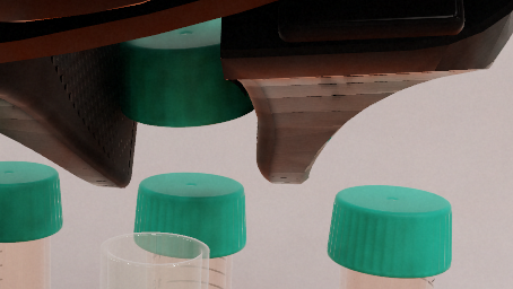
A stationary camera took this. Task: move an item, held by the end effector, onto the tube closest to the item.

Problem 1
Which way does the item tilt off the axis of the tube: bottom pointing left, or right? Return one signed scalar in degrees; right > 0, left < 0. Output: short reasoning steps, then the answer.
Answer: Bottom at (190, 103)
10 mm back along its center line: (186, 39)
If it were straight, that would be at (192, 37)
The difference has a component of 6.0 px left
At about 6.73 px/mm, that's 6.0 / 6.73 = 0.9 mm
Its back end leans asin(0.9 / 10) = 5° that way, so its bottom points right
=> 5
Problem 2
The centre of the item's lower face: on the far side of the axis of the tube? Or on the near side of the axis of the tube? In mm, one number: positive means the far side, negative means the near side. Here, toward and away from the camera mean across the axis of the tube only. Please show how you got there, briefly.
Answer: Bottom at (190, 103), tube at (154, 247)
Gap along the axis ≈ 21.2 mm
Pushed straight on, it lands at (186, 235)
Its miss has a component of 12.9 px to the far side
Scale that way ≈ 2.03 px/mm
Offset = 12.9 / 2.03 = 6.4 mm
=> 6.4
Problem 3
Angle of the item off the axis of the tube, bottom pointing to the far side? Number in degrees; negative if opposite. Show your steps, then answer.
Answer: Bottom at (190, 103)
10 mm back along its center line: (186, 39)
If it were straight, that would be at (192, 37)
The difference has a component of 1.0 px to the near side
At about 0.65 px/mm, that's 1.0 / 0.65 = 1.5 mm
Its back end leans asin(1.5 / 10) = 9° that way, so its bottom points to the far side
=> 9
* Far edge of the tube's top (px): (156, 231)
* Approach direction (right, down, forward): [0.00, 0.98, 0.22]
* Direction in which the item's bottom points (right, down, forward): [0.10, 0.93, 0.36]
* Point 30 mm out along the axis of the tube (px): (158, 49)
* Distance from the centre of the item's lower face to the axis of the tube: 8.0 mm
